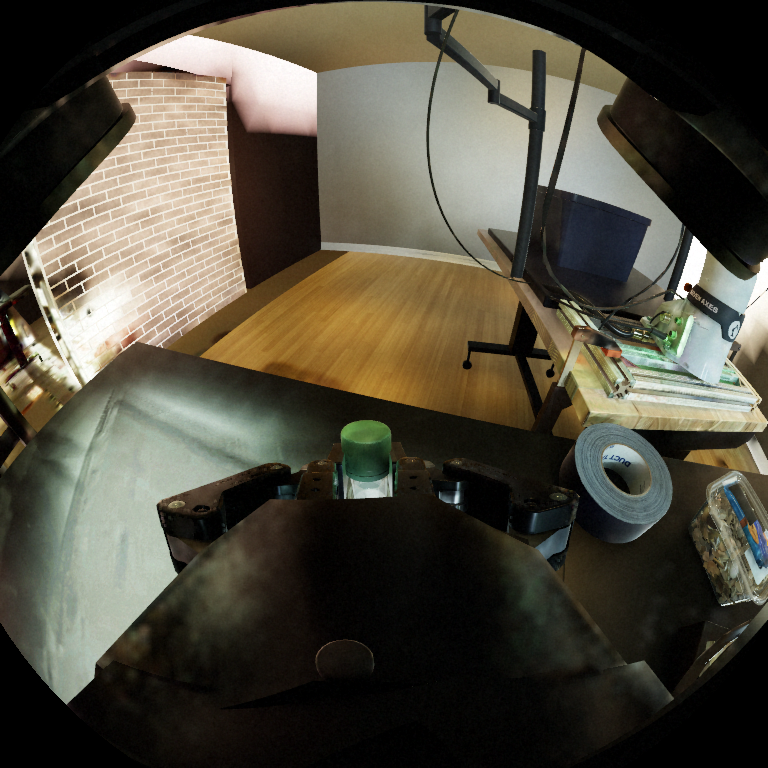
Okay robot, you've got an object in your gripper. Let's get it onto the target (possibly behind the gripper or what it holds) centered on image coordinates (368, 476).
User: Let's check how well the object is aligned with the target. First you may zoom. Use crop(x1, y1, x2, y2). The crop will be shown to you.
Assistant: crop(300, 410, 420, 530)
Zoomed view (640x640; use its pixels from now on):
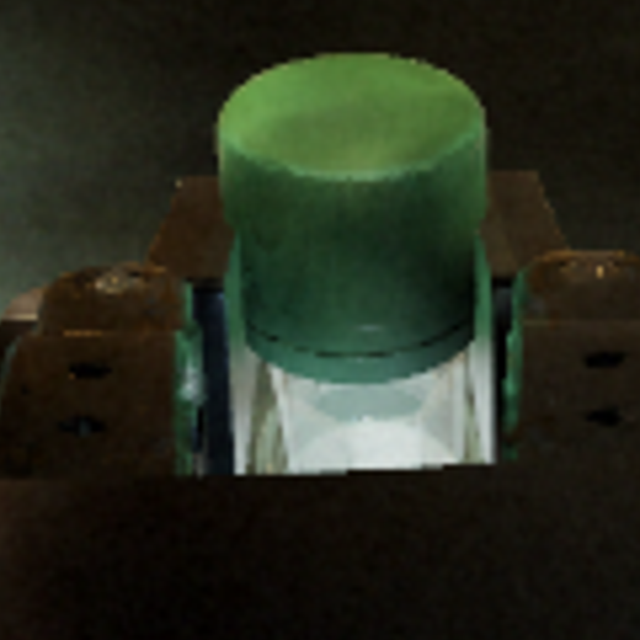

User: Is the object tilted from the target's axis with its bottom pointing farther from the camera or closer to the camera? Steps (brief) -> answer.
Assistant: If it were straight, the object would be seen about 35° from end-on
It's seen about 54° from end-on
Its tail end leans 54 - 35 = 19° farther from the camera, so its bottom points closer to the camera
=> Closer

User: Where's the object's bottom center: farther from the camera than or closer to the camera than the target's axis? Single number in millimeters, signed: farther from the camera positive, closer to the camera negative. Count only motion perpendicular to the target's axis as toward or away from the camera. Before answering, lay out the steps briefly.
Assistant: Bottom at (360, 309), target at (363, 353)
Gap along the axis ≈ 5.5 mm
Pushed straight on, it lands at (361, 340)
Its miss has a component of 12.9 px farther from the camera
Scale that way ≈ 8.11 px/mm
Offset = 12.9 / 8.11 = 1.6 mm
=> 1.6
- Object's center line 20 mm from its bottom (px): (352, 136)
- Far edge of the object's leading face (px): (355, 241)
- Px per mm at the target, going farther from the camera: 8.2
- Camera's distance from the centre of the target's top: 17.0 cm
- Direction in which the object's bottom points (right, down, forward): [0.01, 0.94, 0.35]
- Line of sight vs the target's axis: 34°
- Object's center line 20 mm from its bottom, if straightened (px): (352, 183)
